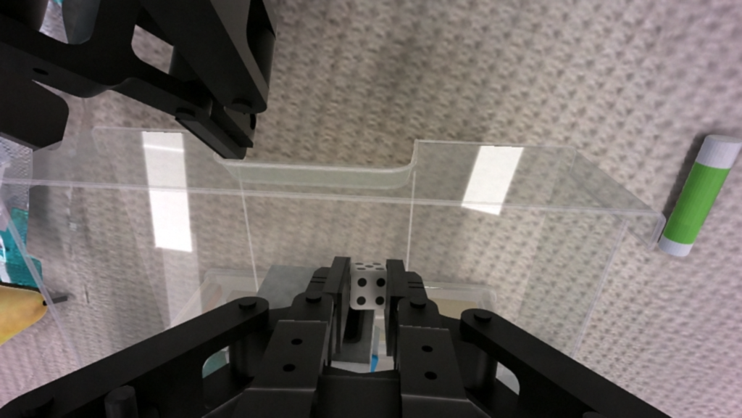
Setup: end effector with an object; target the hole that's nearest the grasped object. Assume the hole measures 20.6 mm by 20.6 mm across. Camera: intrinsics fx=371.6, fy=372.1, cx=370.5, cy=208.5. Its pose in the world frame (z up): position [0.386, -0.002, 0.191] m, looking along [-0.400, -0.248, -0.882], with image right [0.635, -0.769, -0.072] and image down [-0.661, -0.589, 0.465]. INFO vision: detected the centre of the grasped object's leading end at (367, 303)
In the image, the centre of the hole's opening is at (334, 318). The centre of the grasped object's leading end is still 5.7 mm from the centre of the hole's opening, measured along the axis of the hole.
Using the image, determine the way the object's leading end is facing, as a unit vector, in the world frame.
[-0.73, -0.57, 0.36]

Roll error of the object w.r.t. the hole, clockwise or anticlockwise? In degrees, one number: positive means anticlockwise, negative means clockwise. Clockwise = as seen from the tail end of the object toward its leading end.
12

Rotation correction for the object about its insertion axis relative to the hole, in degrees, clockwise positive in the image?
+12

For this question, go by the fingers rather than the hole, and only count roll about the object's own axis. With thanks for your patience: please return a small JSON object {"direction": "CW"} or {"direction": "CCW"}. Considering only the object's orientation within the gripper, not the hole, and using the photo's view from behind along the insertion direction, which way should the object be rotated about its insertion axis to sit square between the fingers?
{"direction": "CW"}

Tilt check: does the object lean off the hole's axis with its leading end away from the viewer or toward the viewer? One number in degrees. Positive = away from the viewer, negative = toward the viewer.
-21

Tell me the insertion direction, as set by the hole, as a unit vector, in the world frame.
[-0.79, -0.61, 0.00]

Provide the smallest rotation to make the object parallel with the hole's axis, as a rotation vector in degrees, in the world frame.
[13, -17, 0]

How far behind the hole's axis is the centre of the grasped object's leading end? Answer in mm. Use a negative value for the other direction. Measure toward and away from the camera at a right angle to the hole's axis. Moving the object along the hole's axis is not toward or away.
2.5

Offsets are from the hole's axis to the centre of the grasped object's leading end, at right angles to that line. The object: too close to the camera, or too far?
Too far

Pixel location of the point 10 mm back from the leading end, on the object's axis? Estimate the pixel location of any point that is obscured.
(368, 280)

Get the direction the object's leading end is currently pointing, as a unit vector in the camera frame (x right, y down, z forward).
[-0.05, 0.99, 0.12]

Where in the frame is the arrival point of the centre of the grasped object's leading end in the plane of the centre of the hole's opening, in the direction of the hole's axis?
(367, 313)
